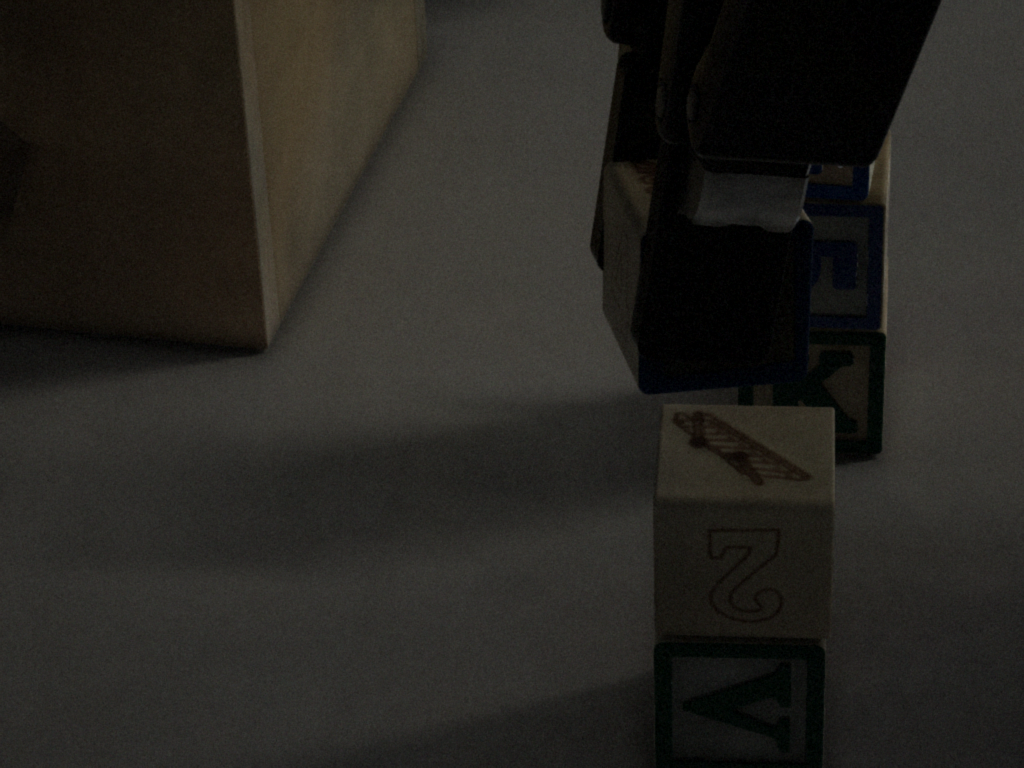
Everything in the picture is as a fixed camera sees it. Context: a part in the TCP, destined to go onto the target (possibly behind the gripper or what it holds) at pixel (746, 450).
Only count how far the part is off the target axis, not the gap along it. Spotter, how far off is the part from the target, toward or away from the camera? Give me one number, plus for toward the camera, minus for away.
+2 mm
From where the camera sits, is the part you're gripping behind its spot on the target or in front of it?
In front
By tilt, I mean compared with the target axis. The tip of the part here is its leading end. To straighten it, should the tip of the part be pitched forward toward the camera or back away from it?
The tip should be pitched back away from the camera.
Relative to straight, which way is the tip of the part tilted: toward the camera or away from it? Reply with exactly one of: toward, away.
toward
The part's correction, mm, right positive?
7 mm
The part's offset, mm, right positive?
-7 mm
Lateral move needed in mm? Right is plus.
7 mm
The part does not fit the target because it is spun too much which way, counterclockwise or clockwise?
counterclockwise
